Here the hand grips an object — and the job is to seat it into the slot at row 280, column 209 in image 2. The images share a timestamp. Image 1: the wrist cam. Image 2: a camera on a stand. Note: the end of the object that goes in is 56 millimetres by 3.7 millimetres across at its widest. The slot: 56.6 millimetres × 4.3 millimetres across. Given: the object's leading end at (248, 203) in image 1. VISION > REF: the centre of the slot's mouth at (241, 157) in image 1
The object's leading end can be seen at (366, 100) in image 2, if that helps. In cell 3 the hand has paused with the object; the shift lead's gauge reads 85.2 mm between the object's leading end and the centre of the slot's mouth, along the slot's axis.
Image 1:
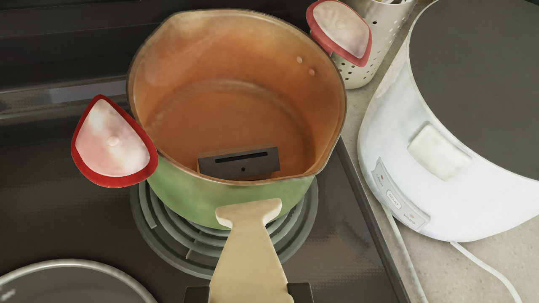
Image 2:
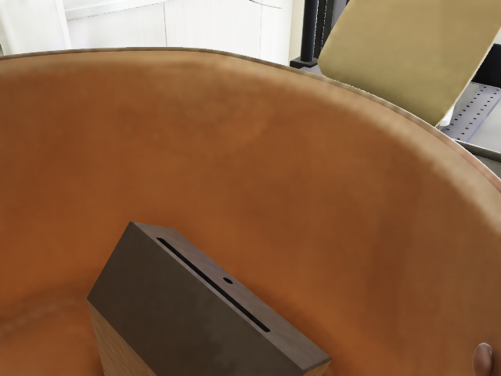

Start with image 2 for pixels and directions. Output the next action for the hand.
Swing the object's tail end 11° away from the camera, pivoting on its leading end. Move the object 0.0154 m left and 0.0216 m towards the camera. Then guide it straight in.
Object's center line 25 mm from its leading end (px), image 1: (248, 206)
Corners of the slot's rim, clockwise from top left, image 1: (214, 159), (267, 151), (267, 155), (215, 163)
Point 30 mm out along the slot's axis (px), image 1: (244, 162)
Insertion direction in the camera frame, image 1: [-0.15, -0.16, 0.98]
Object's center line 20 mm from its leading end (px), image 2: (396, 52)
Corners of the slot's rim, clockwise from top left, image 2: (155, 237), (162, 238), (271, 331), (265, 332)
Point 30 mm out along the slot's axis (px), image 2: (251, 208)
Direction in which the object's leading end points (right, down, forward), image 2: [-0.48, 0.83, 0.29]
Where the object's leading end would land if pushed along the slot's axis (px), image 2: (252, 287)
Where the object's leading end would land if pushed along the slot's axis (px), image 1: (240, 181)
